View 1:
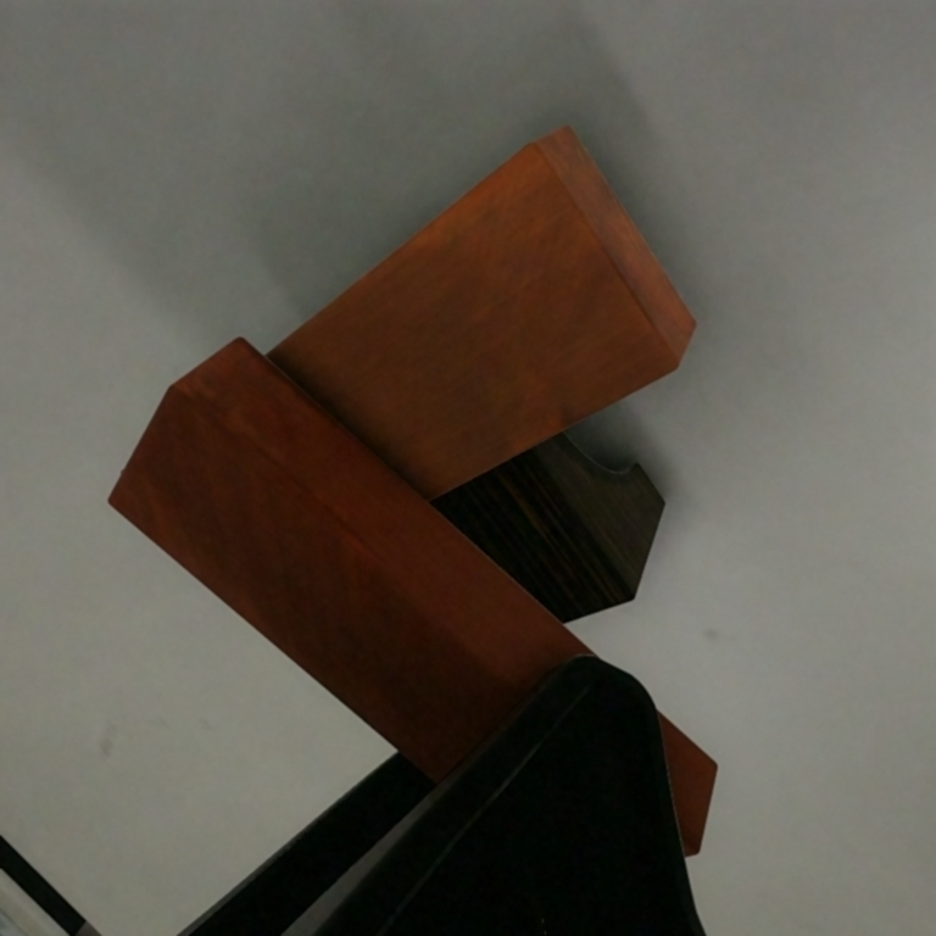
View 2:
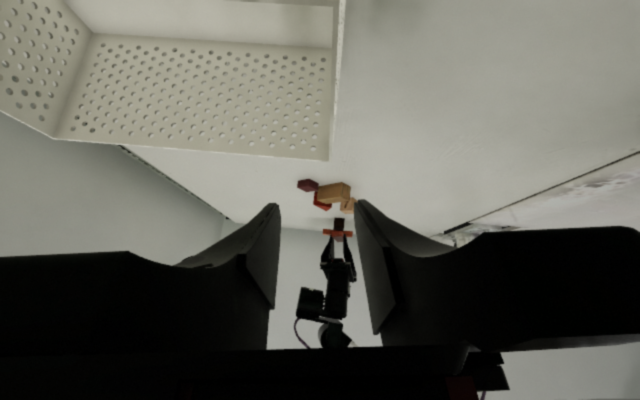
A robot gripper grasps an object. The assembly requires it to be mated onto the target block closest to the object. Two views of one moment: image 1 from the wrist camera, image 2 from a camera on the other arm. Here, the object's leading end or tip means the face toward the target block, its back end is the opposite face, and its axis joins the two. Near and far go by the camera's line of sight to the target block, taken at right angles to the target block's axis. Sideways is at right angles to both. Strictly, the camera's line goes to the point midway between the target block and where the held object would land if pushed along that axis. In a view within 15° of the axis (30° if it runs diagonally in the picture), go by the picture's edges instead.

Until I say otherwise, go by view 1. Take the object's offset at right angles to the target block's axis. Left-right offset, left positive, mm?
4.9 mm

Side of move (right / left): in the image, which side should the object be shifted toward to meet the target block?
Right

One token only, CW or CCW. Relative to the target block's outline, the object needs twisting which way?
CW

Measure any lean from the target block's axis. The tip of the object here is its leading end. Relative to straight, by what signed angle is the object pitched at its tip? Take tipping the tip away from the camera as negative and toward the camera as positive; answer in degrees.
+5.7°
